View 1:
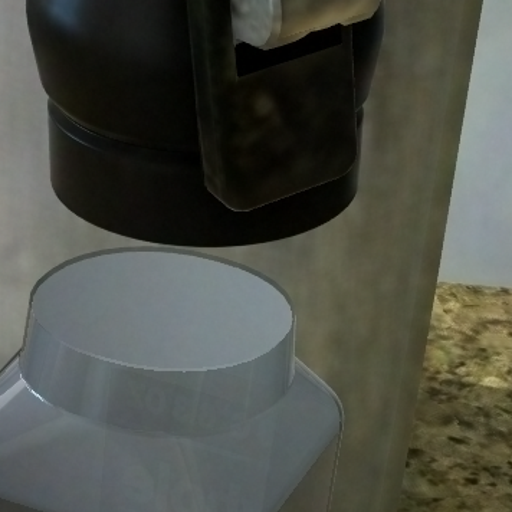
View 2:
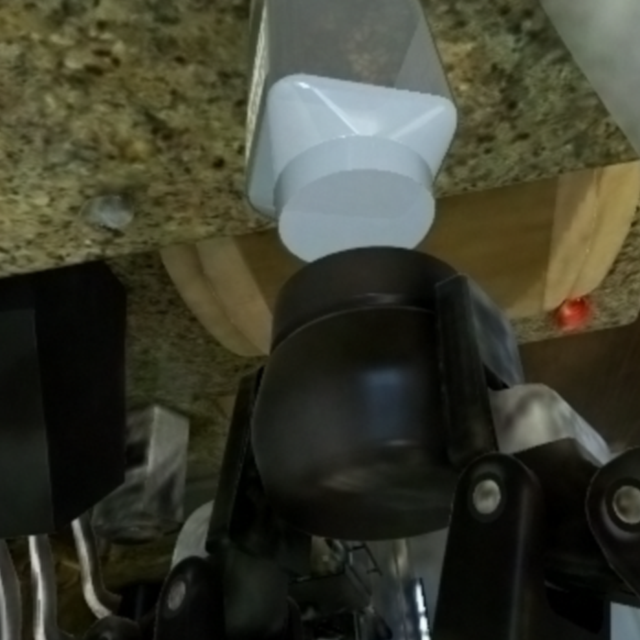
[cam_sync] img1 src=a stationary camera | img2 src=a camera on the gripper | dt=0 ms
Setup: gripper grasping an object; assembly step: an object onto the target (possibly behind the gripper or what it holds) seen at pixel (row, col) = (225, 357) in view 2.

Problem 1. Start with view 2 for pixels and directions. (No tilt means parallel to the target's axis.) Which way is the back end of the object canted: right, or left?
It's canted left.
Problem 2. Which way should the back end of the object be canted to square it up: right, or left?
It should be canted right.
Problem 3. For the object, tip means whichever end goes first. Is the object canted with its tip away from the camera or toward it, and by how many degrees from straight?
Tip away from the camera, 4.2°
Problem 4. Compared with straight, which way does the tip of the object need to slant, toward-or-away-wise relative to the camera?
Toward the camera
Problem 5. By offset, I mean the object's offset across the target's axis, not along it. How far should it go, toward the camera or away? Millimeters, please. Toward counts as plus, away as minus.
+4.5 mm
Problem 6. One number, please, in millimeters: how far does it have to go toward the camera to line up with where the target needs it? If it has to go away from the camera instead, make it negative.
+4.5 mm
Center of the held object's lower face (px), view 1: [207, 178]
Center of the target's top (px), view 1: [165, 303]
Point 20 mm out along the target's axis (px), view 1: [176, 189]
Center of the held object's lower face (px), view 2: [373, 308]
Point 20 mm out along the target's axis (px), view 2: [367, 291]
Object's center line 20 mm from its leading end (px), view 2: [379, 387]
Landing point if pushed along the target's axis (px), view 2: [362, 235]
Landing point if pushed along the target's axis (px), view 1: [194, 304]
